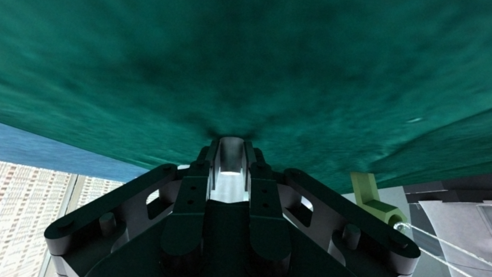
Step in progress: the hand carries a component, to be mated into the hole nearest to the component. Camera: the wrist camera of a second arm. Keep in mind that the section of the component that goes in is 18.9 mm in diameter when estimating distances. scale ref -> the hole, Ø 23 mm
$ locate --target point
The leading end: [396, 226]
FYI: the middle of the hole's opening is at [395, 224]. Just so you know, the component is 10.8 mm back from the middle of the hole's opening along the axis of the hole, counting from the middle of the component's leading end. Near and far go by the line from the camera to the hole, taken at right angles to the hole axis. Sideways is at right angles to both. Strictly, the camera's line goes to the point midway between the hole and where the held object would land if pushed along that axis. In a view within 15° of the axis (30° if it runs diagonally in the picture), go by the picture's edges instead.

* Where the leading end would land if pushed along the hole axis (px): [386, 222]
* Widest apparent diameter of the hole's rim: 20 px
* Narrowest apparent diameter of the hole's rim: 15 px
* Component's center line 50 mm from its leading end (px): [455, 257]
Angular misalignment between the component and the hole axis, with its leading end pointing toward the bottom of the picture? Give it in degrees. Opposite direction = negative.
-5
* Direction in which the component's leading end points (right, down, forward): [-0.16, -0.01, 0.99]
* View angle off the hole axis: 56°
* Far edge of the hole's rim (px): [402, 227]
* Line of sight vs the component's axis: 54°
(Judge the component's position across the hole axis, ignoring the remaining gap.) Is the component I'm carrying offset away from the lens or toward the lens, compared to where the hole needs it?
It's offset toward the lens.
